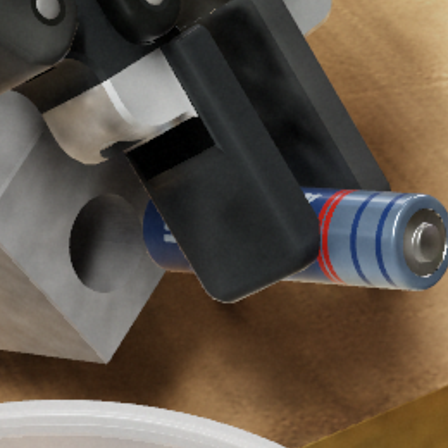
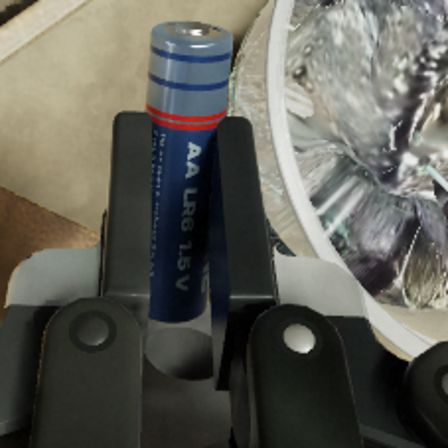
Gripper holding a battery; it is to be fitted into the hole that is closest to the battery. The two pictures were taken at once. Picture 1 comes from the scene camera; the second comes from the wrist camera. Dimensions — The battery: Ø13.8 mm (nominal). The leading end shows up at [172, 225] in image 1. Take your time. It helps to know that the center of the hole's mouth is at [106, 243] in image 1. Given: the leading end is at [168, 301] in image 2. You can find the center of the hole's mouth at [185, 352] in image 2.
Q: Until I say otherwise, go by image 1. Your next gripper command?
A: Swing the battery's tail end 3° towards the camera, pivoting on its leading end. Shift the battery 4 mm down in the image and 3 mm towards the camera. Then guide it straight in.
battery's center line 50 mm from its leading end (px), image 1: [428, 242]
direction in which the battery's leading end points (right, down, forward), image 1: [-0.75, -0.06, 0.66]
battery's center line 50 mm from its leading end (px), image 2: [192, 26]
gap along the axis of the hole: 11 mm
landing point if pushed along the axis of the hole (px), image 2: [160, 355]
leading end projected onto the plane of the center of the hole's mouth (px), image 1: [124, 220]
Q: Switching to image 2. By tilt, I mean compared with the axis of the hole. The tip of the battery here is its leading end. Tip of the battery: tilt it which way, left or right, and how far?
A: 4° to the left
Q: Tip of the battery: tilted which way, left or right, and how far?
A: 4° to the right
